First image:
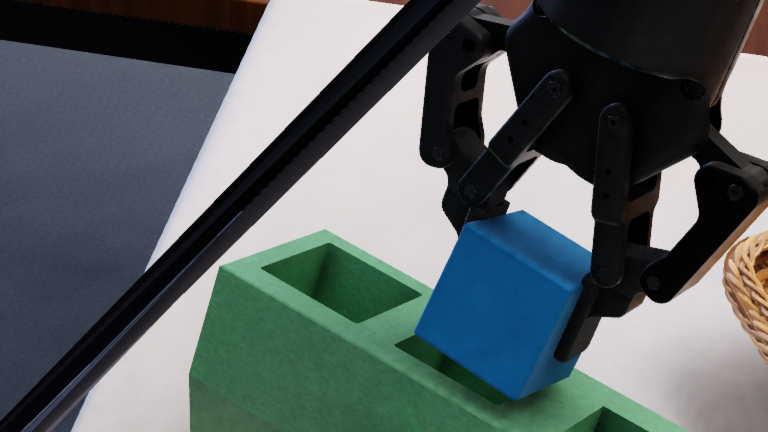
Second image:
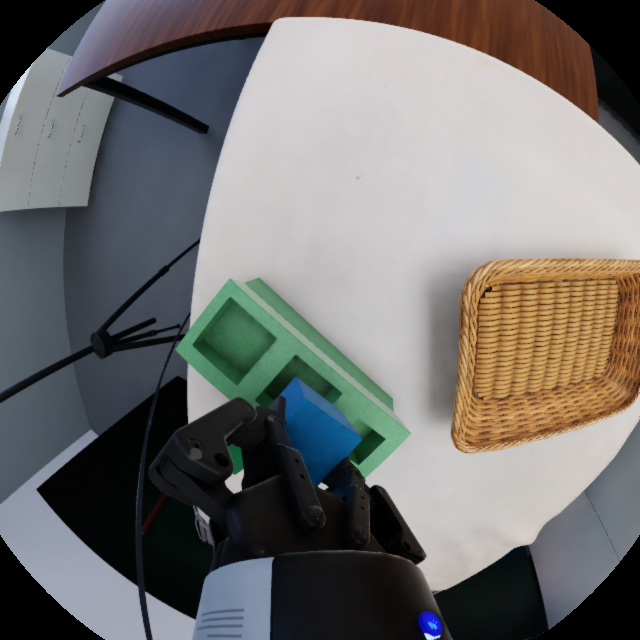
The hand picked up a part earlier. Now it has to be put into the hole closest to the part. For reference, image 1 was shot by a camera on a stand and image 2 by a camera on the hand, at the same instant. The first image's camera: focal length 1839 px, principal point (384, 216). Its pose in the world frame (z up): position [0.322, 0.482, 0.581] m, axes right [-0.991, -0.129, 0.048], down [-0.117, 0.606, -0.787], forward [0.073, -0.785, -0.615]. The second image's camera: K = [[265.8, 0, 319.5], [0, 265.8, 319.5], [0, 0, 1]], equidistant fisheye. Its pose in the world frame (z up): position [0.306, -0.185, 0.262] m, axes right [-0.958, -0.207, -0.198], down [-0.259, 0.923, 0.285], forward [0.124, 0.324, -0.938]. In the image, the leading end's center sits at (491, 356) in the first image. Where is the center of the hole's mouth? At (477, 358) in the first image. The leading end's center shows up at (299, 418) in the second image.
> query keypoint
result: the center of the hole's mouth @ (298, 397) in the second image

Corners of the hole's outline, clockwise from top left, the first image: (392, 345), (458, 314), (559, 370), (498, 406)
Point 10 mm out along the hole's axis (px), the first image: (485, 336)
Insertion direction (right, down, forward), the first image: [-0.28, 0.88, 0.38]
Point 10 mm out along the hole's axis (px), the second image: (298, 402)
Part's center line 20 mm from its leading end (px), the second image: (302, 429)
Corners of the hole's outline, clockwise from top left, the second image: (295, 354), (343, 393), (301, 436), (254, 400)
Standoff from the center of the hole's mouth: 9.2 mm
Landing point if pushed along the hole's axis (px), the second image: (299, 413)
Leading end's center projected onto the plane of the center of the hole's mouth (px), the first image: (484, 376)
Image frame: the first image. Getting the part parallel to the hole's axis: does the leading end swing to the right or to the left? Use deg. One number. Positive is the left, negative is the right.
-6
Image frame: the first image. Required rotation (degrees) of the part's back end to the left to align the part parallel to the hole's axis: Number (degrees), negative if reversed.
6
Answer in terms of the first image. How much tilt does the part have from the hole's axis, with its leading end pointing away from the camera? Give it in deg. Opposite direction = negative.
-4
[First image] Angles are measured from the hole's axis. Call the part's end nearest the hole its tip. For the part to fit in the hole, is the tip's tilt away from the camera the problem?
No
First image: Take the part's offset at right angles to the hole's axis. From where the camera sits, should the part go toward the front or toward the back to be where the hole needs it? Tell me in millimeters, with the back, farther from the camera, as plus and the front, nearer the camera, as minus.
+13.3 mm
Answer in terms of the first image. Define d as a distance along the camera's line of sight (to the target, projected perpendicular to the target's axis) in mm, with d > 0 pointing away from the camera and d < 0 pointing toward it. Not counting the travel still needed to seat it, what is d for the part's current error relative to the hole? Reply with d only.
-13.3
